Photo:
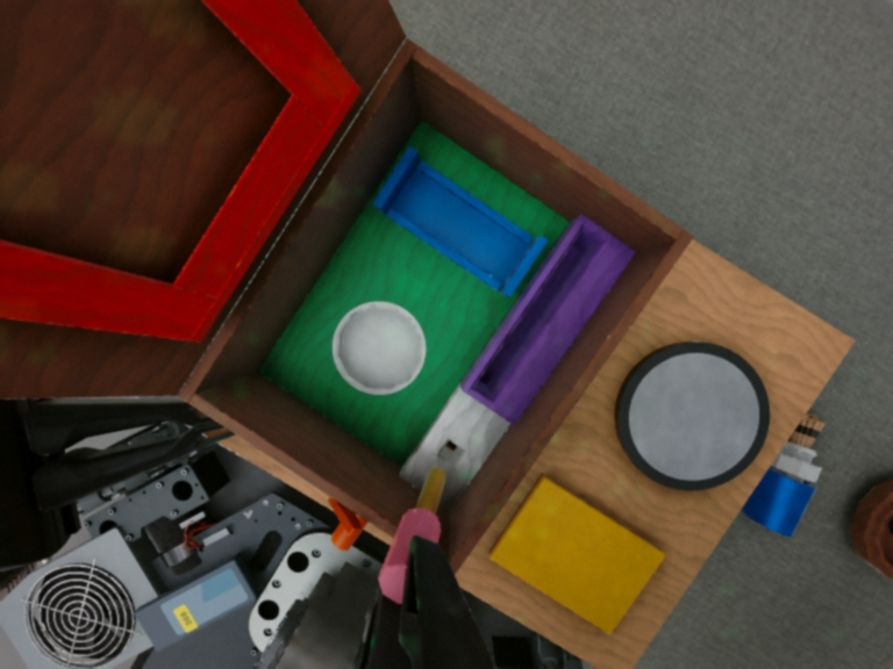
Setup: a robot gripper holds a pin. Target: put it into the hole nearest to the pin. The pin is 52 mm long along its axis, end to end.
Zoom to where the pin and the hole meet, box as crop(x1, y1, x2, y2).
crop(360, 420, 490, 550)
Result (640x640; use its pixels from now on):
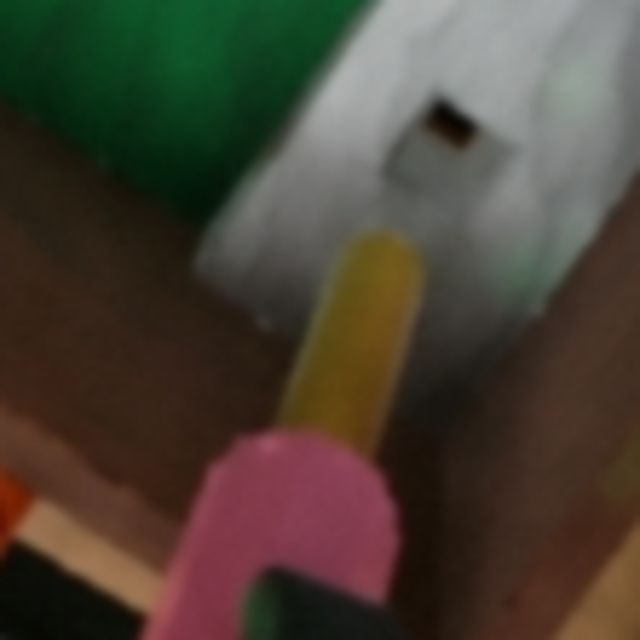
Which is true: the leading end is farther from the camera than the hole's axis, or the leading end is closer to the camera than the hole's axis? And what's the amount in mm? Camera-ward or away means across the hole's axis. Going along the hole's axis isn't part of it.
Closer, 0.6 mm
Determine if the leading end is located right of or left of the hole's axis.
Left
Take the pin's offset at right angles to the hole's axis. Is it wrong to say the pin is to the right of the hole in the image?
Yes
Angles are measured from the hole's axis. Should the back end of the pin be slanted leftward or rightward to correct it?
It should be slanted rightward.
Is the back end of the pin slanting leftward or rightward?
It slants leftward.
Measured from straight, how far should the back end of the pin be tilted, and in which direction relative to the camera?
10.6°, toward the camera
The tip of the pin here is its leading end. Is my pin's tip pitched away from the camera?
No.
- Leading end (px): [387, 249]
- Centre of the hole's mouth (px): [451, 160]
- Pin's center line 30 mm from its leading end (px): [298, 520]
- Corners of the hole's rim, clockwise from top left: [437, 90], [523, 146], [465, 229], [380, 173]
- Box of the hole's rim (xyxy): [380, 90, 523, 229]
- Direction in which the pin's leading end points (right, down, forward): [0.16, -0.24, 0.96]
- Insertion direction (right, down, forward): [0.01, -0.06, 1.00]
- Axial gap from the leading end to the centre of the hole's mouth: 21.9 mm
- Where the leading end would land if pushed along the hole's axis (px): [396, 150]
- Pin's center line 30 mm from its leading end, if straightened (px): [370, 439]
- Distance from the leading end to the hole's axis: 4.6 mm
